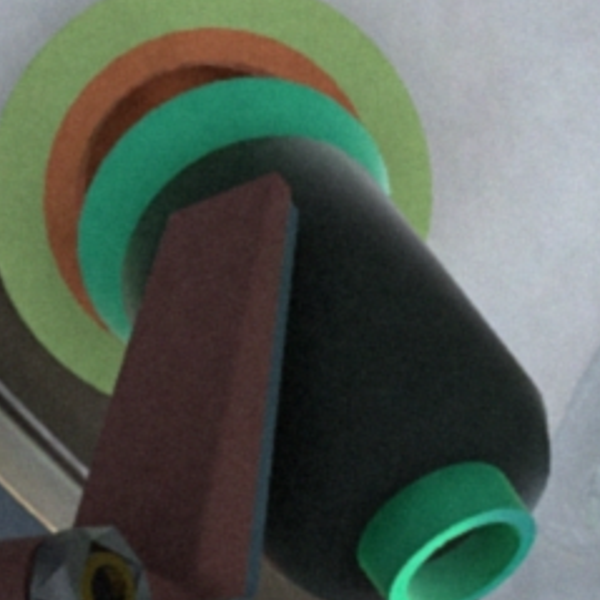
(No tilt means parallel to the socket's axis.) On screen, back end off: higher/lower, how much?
Lower, 21°
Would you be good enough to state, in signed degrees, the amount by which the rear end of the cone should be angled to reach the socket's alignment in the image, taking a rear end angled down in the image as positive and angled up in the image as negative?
-21°
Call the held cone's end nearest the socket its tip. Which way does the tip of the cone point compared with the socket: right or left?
Left
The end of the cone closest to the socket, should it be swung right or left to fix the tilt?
It should be swung right.
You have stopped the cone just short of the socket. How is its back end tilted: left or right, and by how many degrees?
Right, 11°
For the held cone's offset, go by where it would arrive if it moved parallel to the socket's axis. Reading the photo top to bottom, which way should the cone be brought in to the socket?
Toward the top
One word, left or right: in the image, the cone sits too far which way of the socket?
right
